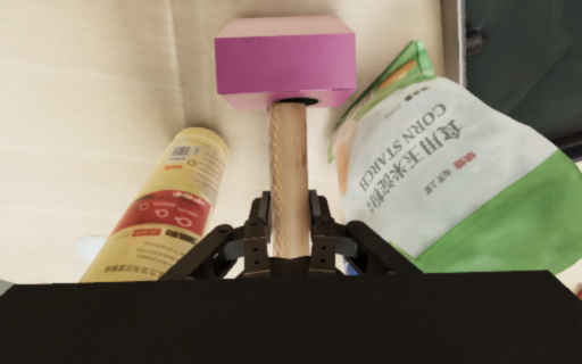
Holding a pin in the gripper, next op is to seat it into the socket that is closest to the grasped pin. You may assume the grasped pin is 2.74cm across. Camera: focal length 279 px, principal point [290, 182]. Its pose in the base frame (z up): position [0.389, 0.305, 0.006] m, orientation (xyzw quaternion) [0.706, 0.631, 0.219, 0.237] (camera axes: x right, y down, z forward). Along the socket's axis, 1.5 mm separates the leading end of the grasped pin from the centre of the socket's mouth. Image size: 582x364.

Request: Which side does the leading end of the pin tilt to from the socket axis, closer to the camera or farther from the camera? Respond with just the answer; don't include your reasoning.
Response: Closer
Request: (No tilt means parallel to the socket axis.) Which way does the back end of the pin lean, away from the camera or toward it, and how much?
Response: Away from the camera, 4 degrees.
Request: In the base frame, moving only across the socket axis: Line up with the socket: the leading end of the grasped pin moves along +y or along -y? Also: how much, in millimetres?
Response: 7.9 mm +y
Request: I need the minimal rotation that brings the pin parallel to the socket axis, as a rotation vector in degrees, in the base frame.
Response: [0, -4, 0]
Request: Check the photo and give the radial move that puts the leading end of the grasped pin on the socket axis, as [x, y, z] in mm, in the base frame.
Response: [1.1, 7.9, -0.8]
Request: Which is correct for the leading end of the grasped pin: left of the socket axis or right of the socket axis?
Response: Left
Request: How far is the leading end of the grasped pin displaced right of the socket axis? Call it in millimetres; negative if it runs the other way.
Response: -7.9
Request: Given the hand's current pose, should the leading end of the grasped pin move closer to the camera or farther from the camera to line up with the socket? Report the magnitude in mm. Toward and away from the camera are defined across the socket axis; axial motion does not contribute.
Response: Can't tell exactly from this view: probably between 9.0 mm closer and 7.0 mm farther. A closer look or another angle would help.
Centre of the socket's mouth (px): [297, 102]
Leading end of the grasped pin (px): [286, 104]
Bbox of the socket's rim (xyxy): [276, 97, 318, 106]
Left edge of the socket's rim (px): [276, 103]
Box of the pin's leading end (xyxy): [266, 101, 306, 107]
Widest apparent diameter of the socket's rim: 42 px
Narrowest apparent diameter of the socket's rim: 9 px
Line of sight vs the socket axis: 78 degrees
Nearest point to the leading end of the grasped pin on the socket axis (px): [297, 104]
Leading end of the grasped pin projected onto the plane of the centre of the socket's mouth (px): [286, 102]
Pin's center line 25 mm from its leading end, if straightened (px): [287, 141]
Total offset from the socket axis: 8.0 mm
